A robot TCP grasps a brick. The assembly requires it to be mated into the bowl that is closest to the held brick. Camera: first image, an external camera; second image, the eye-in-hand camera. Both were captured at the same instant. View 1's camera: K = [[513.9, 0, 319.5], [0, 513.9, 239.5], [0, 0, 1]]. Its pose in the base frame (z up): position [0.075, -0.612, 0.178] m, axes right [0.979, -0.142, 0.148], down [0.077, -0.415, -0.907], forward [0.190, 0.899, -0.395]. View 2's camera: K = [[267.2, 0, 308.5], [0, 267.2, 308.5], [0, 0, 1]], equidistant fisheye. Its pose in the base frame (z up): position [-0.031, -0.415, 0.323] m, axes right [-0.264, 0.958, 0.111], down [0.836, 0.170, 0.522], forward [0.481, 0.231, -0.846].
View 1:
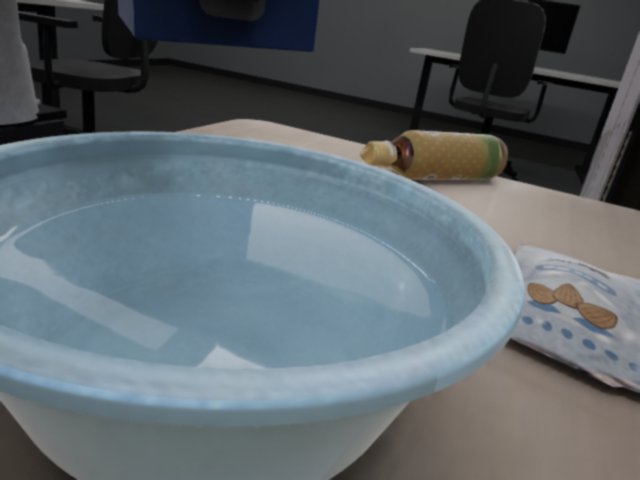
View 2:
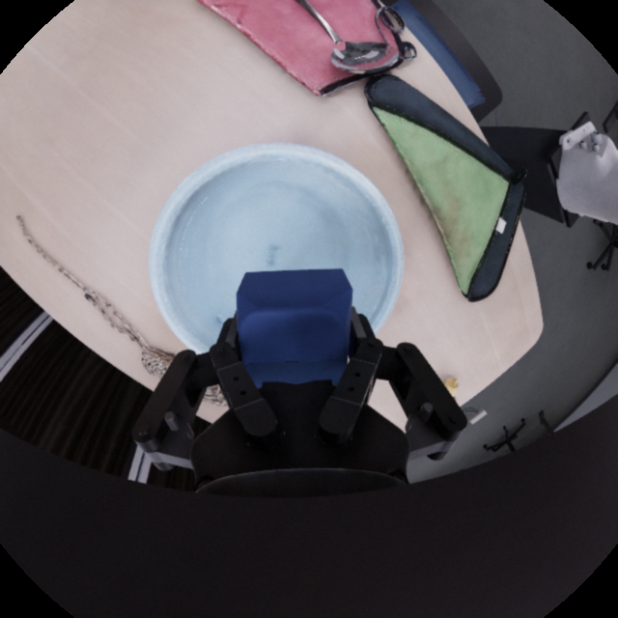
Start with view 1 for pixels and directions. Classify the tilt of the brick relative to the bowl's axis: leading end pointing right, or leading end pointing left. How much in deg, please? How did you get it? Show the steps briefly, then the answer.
Leading end at (211, 33)
10 mm back along its center line: (211, 6)
If it were straight, that would be at (212, 7)
The difference has a component of 0.8 px left
At about 2.55 px/mm, that's 0.8 / 2.55 = 0.3 mm
Its tail end leans asin(0.3 / 10) = 2° that way, so its leading end points right
Answer: 2° right
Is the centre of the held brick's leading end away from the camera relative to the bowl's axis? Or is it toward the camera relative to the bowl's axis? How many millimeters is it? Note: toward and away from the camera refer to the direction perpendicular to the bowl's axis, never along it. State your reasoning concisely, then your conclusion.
View 1: leading end at (211, 33), bowl at (229, 230)
View 2: leading end at (295, 313), bowl at (276, 278)
Let g be the gap along the axis, d the offset away from view 1's camera, and s the offset to the right in view 1
s ≈ -13.9 mm
In view 1 it looks 80.3 mm out along the axis: 0.92 g + 0.4 d + 0.01 s = 80.3
In view 2 it looks 13.1 mm across the axis (right is positive): 0.98 d - 0.21 s = 13.1
Solving: g = 82.9 mm, d = 10.4 mm
Answer: 10.4 mm away
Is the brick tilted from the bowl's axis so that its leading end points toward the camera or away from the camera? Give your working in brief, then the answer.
If it were straight, the brick would be seen about 87° from end-on
It's seen about 83° from end-on
Its tail end leans 87 - 83 = 4° toward the camera, so its leading end points away from the camera
Answer: away
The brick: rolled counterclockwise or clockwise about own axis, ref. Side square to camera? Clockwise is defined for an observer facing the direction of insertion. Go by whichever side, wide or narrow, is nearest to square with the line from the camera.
counterclockwise
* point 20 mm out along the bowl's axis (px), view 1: (232, 189)
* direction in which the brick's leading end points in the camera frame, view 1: [-0.13, 0.88, 0.46]
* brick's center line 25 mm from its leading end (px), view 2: (296, 333)
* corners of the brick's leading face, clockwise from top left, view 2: (244, 271), (343, 268), (338, 348), (255, 352)
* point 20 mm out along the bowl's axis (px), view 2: (276, 287)
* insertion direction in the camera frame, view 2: [-0.11, -0.52, 0.85]
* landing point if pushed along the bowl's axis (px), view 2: (289, 268)
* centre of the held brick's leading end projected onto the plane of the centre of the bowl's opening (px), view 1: (199, 219)
